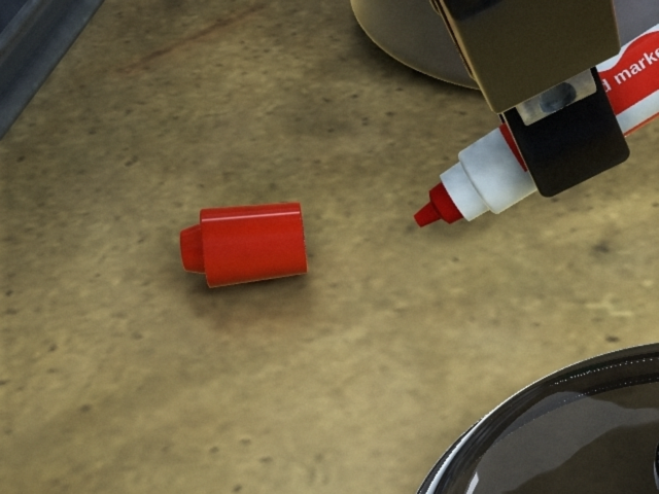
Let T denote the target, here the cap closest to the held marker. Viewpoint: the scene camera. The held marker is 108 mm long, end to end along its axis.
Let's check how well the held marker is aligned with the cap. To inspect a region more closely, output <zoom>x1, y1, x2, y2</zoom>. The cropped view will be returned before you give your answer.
<zoom>230, 80, 530, 380</zoom>
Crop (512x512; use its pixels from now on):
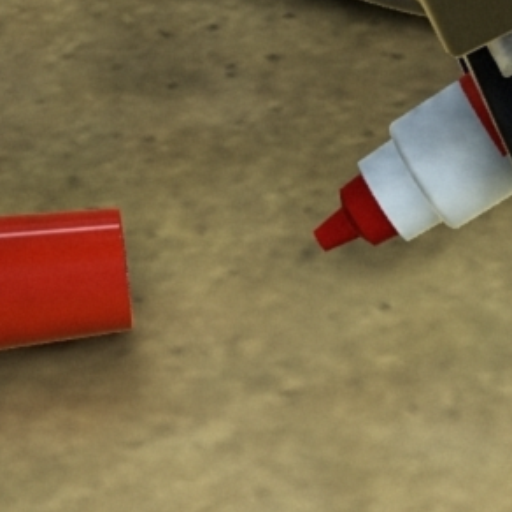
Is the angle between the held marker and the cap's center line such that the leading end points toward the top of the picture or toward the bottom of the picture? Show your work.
Leading end at [319, 241]
20 mm back along its center line: [447, 161]
If it were straight, that would be at [469, 224]
The difference has a component of 65.4 px toward the top of the picture
At about 7.59 px/mm, that's 65.4 / 7.59 = 8.6 mm
Its back end leans asin(8.6 / 20) = 25° that way, so its leading end points toward the bottom of the picture
So: Down
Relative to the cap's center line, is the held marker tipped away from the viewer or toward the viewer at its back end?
Toward
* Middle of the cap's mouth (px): [126, 268]
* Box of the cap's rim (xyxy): [121, 219, 132, 317]
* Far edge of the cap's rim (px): [127, 268]
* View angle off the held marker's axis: 83 degrees
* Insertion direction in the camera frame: [-0.99, 0.11, -0.01]
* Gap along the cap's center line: 25.9 mm
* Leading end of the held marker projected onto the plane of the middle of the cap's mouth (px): [125, 262]
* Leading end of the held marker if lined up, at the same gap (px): [319, 247]
